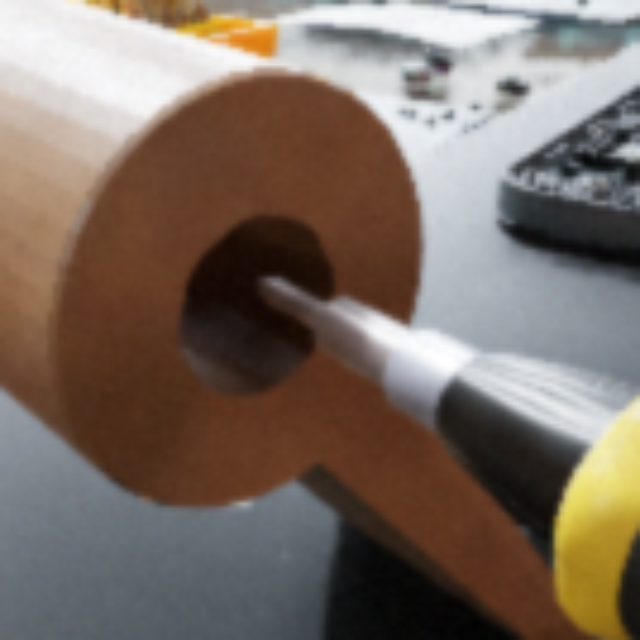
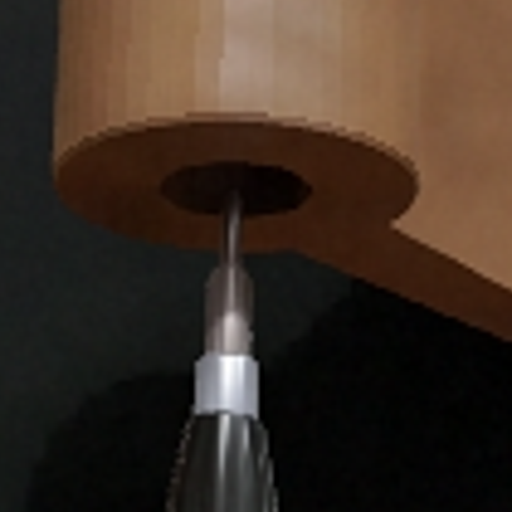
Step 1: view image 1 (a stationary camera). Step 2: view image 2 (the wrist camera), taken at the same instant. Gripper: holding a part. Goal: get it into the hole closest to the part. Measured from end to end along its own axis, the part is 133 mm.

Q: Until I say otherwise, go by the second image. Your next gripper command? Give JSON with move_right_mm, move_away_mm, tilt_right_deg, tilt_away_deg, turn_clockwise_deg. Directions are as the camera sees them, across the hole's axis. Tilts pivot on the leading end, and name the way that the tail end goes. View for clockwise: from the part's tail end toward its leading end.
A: {"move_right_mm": 0.2, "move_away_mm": 2.2, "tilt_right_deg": 0, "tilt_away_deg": -1, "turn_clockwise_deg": 0}
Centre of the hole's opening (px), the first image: [259, 308]
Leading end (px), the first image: [258, 281]
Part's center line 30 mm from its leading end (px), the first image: [578, 460]
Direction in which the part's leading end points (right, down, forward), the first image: [-0.61, -0.45, 0.65]
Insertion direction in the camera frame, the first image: [-0.62, -0.44, 0.66]
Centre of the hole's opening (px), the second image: [235, 190]
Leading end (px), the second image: [233, 183]
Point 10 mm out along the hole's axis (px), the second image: [232, 295]
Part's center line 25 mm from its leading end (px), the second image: [223, 455]
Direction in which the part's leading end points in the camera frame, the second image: [0.06, -0.95, 0.31]
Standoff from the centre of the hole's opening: 0 mm
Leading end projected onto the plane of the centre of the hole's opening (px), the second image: [233, 181]
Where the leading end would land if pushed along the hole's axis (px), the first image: [256, 281]
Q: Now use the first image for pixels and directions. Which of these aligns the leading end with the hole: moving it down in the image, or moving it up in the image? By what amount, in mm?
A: Down, 2 mm
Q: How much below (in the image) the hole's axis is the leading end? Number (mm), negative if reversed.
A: -2
